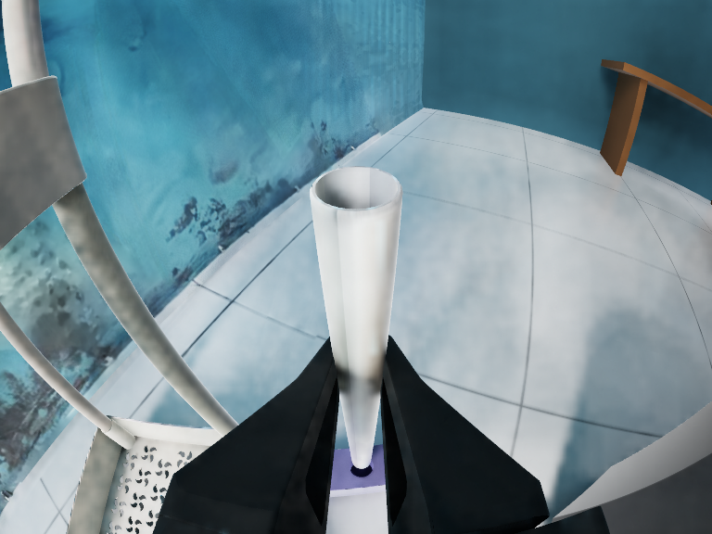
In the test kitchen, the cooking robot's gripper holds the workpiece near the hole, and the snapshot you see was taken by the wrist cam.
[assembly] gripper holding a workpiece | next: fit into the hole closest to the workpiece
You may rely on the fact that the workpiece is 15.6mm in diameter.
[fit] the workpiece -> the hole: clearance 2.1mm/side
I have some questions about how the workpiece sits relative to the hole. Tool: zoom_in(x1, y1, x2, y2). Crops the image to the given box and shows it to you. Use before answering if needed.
zoom_in(320, 410, 420, 510)
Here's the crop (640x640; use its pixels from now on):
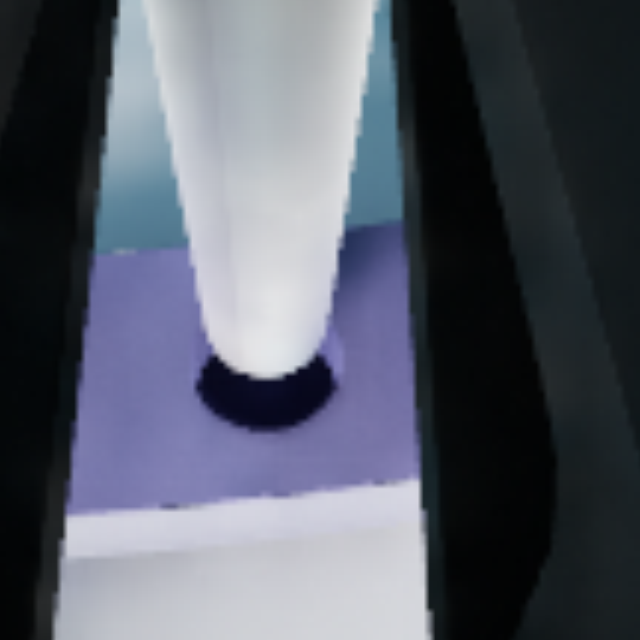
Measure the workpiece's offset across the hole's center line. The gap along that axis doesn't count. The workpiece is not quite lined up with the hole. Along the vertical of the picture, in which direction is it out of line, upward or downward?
Upward
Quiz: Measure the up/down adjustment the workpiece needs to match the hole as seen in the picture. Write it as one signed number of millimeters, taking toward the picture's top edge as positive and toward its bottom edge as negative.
-5.4 mm
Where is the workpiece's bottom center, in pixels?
(266, 321)
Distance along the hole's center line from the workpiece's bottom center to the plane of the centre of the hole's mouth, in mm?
Unclear from nearly end-on: probably 0 to 19 mm. A side view would settle it.
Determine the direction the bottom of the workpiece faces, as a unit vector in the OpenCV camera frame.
[0.02, 0.70, 0.71]
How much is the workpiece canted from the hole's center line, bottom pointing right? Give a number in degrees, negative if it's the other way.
0
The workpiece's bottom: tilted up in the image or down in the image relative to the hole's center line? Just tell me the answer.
up
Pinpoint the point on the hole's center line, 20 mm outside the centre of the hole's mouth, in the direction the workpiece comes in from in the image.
(264, 327)
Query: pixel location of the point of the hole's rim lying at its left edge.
(187, 360)
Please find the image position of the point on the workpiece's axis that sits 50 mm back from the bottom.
(265, 248)
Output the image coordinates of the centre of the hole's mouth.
(265, 360)
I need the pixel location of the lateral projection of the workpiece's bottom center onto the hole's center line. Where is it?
(265, 359)
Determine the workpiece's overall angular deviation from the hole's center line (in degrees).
4 degrees
